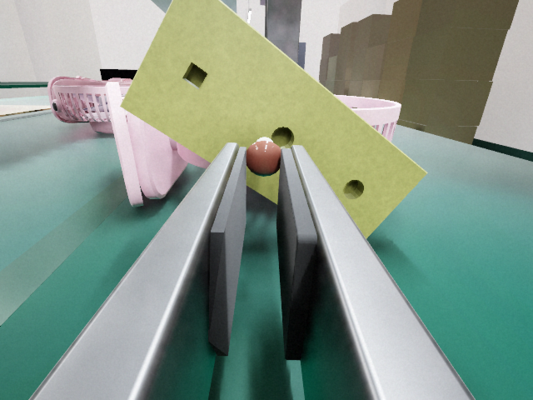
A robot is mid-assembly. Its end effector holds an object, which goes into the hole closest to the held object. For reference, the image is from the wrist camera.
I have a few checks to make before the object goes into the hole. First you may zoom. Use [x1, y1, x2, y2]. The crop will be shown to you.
[190, 50, 320, 180]
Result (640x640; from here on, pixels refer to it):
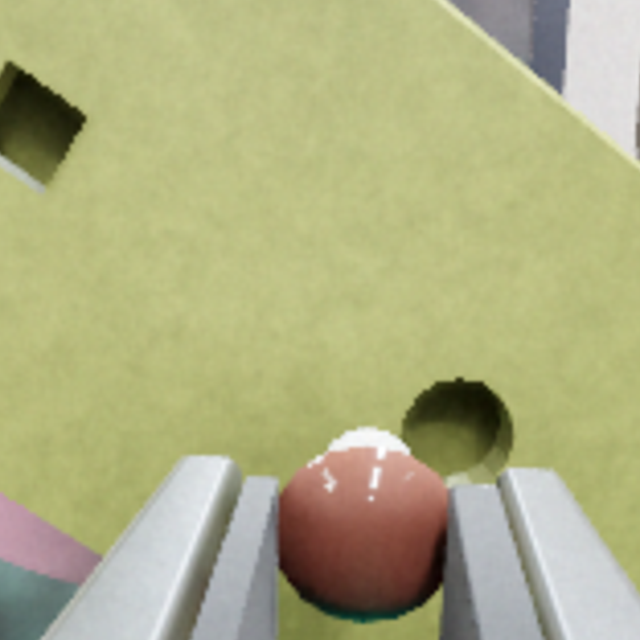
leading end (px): x=368, y=473
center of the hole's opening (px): x=457, y=437
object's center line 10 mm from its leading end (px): x=365, y=541
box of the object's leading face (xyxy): [320, 428, 416, 516]
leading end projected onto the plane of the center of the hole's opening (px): x=346, y=415
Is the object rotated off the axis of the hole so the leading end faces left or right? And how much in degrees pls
right, 5.2°
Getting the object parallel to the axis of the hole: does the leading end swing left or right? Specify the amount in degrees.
left, 5.2°
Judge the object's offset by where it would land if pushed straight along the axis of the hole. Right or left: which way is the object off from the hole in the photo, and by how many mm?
Left, 10 mm
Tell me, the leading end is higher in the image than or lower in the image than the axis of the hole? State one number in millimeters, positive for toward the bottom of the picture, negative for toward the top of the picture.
-2
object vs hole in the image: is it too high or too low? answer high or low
high
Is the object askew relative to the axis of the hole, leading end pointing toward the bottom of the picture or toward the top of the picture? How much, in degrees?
up, 13.4°
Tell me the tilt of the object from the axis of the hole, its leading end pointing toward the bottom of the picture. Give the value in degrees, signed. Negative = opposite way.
-13.4
